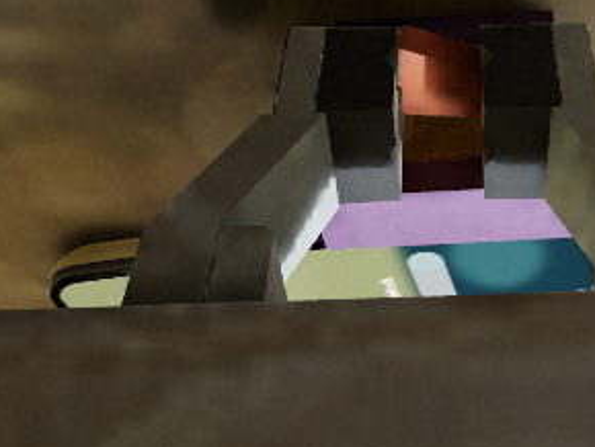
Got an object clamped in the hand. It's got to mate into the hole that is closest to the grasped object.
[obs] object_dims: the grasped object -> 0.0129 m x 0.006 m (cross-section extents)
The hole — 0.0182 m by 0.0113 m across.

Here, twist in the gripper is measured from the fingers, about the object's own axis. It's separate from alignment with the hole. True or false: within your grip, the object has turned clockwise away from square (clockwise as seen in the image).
True
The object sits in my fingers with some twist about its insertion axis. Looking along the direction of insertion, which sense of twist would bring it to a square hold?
Counterclockwise
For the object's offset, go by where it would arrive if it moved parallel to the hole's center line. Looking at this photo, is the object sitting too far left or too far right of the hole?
It's sitting too far left.
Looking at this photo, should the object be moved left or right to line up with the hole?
It should be moved right.
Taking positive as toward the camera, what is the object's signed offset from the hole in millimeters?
-1.9 mm
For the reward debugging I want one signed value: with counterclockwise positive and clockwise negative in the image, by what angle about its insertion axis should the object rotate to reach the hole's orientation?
7°
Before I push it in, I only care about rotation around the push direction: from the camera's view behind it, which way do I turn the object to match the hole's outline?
Counterclockwise
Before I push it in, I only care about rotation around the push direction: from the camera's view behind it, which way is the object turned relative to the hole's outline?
Clockwise
